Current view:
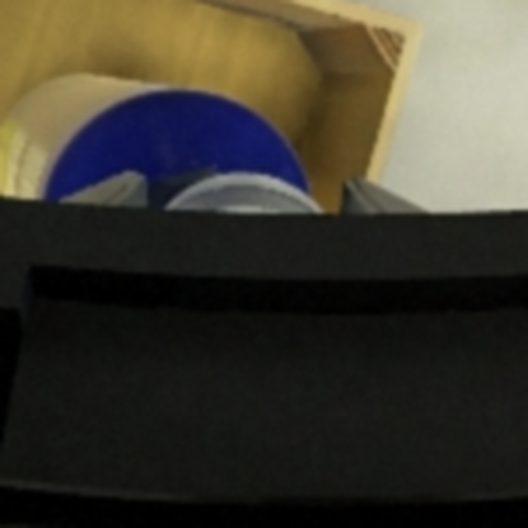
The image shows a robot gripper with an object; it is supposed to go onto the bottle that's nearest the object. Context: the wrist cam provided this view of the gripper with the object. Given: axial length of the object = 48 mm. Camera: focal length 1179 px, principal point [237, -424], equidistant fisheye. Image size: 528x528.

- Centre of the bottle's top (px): [213, 245]
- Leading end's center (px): [242, 266]
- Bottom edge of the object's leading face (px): [242, 358]
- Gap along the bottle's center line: 17.6 mm
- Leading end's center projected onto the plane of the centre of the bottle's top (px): [214, 248]
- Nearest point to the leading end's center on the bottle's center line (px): [241, 262]
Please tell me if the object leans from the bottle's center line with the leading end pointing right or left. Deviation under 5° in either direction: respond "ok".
Right
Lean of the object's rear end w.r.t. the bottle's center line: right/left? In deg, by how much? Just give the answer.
15° left
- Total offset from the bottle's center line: 0.6 mm
